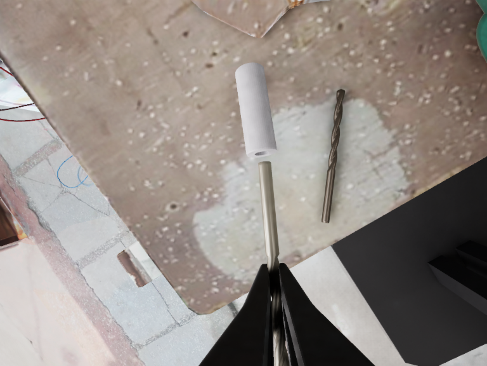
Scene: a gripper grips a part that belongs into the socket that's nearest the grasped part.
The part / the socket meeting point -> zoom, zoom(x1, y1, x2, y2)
zoom(220, 130, 320, 230)
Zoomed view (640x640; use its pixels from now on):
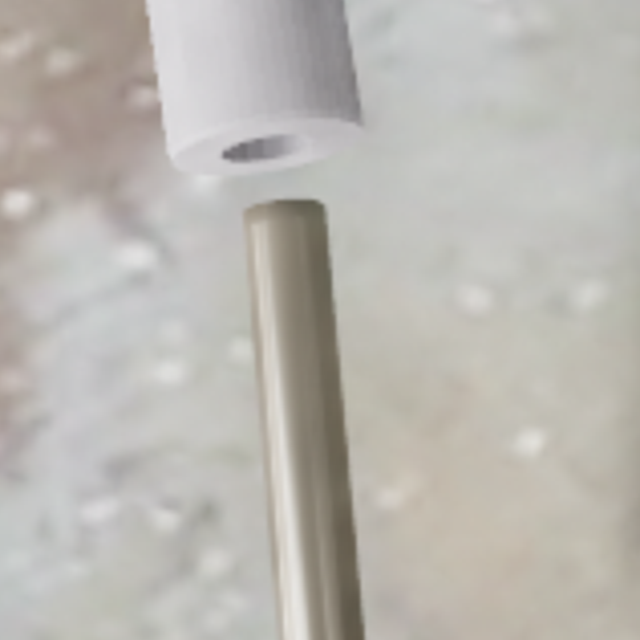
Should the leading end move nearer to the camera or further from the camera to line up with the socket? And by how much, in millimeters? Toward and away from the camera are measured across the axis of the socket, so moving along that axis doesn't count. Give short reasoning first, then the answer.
Leading end at (284, 209), socket at (266, 148)
Gap along the axis ≈ 5.8 mm
Pushed straight in, it lands at (272, 133)
Its miss has a component of 13.9 px nearer to the camera
Scale that way ≈ 3.34 px/mm
Offset = 13.9 / 3.34 = 4.2 mm
Final answer: Further, 4.2 mm
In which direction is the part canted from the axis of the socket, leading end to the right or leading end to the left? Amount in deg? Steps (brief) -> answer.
Leading end at (284, 209)
20 mm back along its center line: (308, 481)
If it were straight, that would be at (324, 480)
The difference has a component of 16.7 px to the left
At about 13.97 px/mm, that's 16.7 / 13.97 = 1.2 mm
Its tail end leans asin(1.2 / 20) = 3° that way, so its leading end points to the right
Final answer: Right, 3 degrees
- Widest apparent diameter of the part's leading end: 84 px
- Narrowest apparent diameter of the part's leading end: 21 px
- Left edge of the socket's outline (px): (219, 156)
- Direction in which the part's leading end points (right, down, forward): [-0.07, -0.98, 0.17]
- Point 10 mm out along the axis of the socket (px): (286, 275)
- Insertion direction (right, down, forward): [-0.14, -0.98, 0.13]
